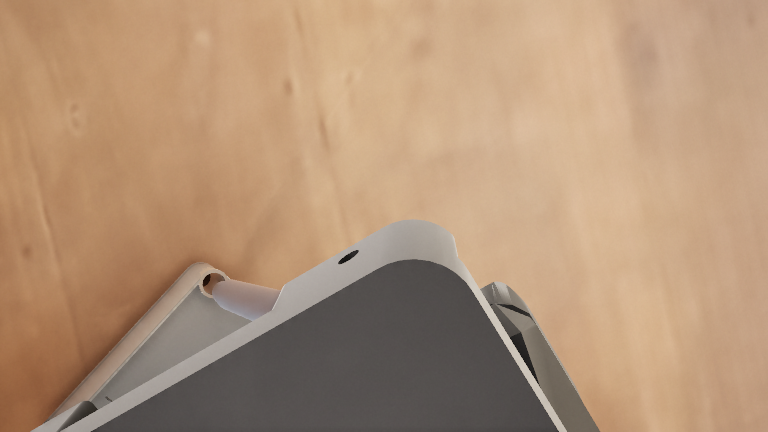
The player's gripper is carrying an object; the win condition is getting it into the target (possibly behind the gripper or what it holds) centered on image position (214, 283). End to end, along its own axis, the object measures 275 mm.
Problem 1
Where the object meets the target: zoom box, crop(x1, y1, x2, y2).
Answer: crop(180, 240, 280, 340)
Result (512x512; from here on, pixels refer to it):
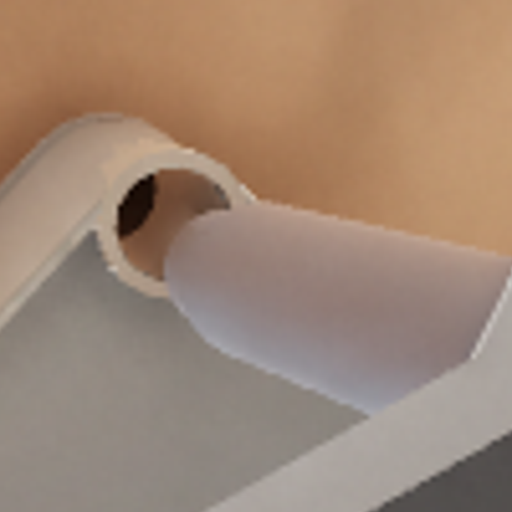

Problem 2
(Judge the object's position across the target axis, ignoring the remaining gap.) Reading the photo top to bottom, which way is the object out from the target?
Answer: Toward the bottom

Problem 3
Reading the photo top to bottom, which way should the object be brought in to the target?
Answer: Toward the top

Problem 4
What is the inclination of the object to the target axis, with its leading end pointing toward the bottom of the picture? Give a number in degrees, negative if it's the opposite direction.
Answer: 1

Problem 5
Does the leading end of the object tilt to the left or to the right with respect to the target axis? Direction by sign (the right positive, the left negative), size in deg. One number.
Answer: -2

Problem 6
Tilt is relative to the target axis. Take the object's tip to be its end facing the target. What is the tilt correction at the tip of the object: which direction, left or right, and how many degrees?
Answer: Right, 2°

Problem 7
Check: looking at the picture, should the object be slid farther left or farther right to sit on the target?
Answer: Farther left

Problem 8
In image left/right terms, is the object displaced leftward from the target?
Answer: No
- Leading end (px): (223, 268)
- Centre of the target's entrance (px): (175, 224)
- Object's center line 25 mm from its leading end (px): (274, 285)
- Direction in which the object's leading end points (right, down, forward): [-0.41, 0.03, 0.91]
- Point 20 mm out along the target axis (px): (204, 237)

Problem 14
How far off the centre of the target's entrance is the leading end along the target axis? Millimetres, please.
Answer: Unclear when looking along the axis: about 0 to 33 mm. A side view would settle it.
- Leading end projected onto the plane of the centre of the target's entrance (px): (193, 253)
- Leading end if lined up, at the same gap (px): (204, 237)
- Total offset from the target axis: 3.9 mm
